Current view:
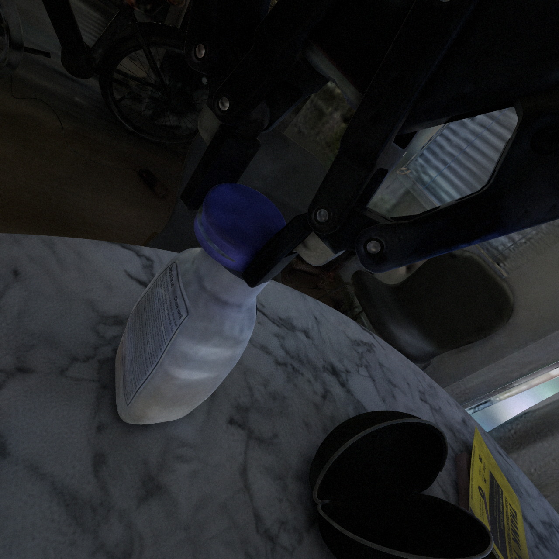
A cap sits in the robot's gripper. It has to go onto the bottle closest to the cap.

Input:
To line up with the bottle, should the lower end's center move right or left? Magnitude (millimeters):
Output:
right, 7 mm
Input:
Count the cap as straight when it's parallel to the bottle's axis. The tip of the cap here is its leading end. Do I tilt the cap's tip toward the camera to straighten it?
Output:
Yes.
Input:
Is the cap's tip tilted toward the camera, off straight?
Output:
No.
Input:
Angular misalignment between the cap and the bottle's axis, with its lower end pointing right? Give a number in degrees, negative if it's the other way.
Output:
+0.9
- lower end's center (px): x=235, y=236
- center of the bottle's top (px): x=243, y=253
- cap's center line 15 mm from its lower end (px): x=250, y=214
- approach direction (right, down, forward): [-0.57, 0.63, 0.53]
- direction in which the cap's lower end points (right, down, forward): [-0.51, 0.54, 0.67]
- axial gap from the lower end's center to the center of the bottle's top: 4 mm
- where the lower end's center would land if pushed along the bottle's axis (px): x=231, y=243
